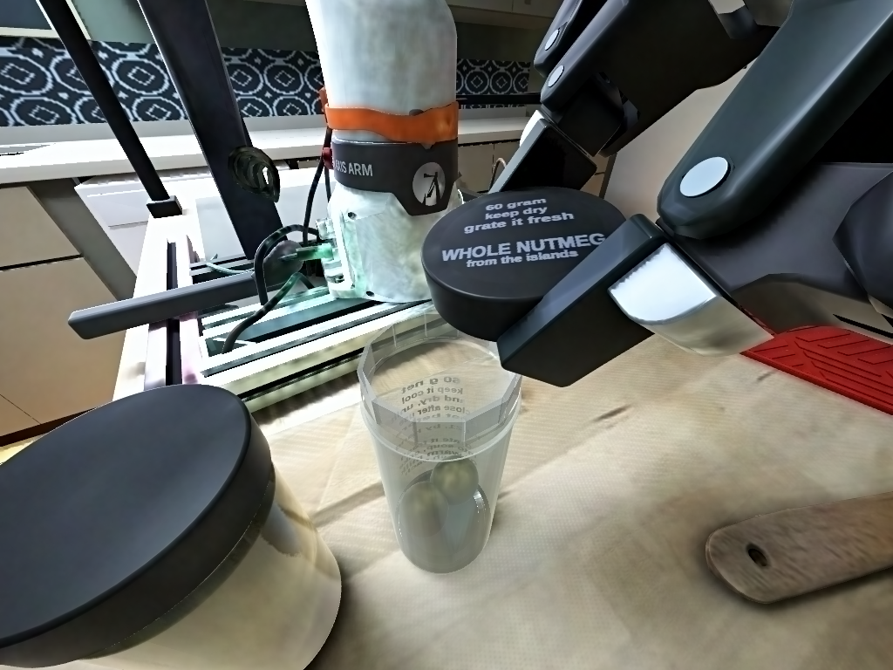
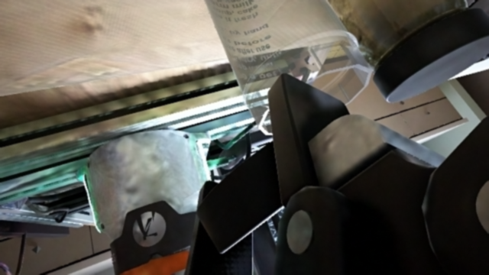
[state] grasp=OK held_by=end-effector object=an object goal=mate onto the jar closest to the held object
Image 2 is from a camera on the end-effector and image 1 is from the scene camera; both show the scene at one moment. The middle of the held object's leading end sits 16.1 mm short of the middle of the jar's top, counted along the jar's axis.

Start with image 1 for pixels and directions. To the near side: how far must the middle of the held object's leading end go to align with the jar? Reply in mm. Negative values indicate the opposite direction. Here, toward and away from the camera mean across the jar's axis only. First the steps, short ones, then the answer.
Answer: Image 1: leading end at [518, 275], jar at [440, 355]
Image 2: leading end at [263, 169], jar at [313, 106]
Let g be the gap along the axis, d the offset away from image 1's camera, and s the offset to the right in image 1
s ≈ 19.7 mm
In image 1 it looks 22.2 mm out along the axis: 0.75 g + 0.66 d - 0.11 s = 22.2
In image 2 it looks -23.7 mm across the axis (right is positive): -0.95 d - 0.3 s = -23.7
Solving: g = 16.0 mm, d = 18.7 mm
Answer: 18.7
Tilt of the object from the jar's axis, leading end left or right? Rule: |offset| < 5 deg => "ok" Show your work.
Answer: Leading end at [518, 275]
10 mm back along its center line: [517, 244]
If it were straight, that would be at [523, 240]
The difference has a component of 6.3 px left
At about 3.92 px/mm, that's 6.3 / 3.92 = 1.6 mm
Its back end leans asin(1.6 / 10) = 9° that way, so its leading end points right
Answer: right
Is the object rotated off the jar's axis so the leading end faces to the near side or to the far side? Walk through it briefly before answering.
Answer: Leading end at [518, 275]
10 mm back along its center line: [517, 244]
If it were straight, that would be at [523, 240]
The difference has a component of 2.9 px to the near side
At about 1.45 px/mm, that's 2.9 / 1.45 = 2.0 mm
Its back end leans asin(2.0 / 10) = 12° that way, so its leading end points to the far side
Answer: far side
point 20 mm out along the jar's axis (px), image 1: [439, 291]
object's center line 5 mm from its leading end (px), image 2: [272, 181]
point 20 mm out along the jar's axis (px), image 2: [339, 153]
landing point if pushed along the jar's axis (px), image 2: [246, 127]
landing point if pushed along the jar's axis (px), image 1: [511, 321]
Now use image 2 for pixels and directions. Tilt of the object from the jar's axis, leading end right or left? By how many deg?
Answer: 14 deg left
